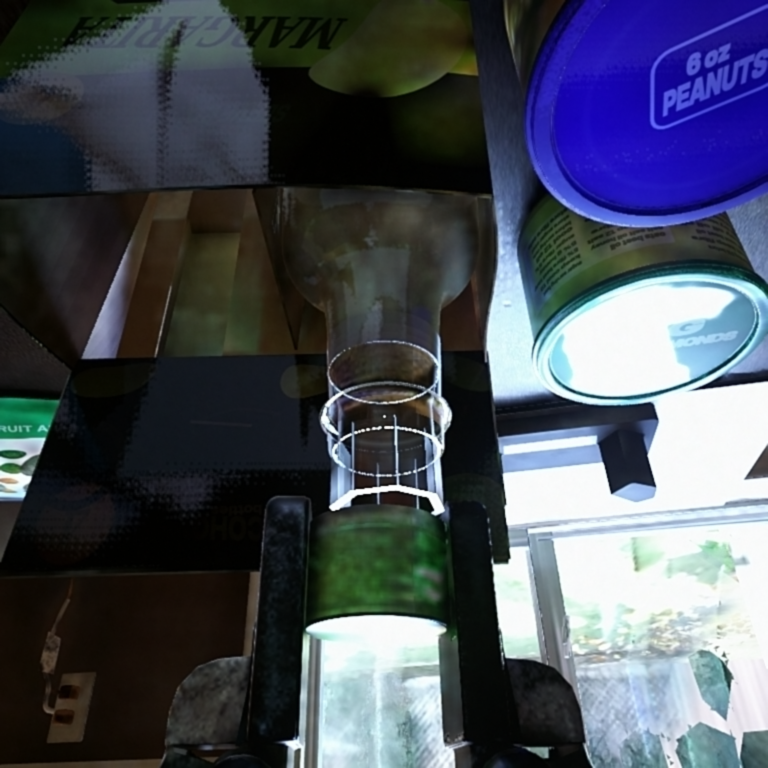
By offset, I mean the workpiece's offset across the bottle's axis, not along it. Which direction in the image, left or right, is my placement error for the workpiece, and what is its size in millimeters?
Left, 2 mm
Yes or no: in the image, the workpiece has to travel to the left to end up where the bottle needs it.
No
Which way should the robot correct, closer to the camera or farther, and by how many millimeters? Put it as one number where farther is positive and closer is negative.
-5 mm
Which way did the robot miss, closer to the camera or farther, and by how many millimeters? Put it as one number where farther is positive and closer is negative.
+5 mm
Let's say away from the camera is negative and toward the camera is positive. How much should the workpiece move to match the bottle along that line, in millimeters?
+5 mm
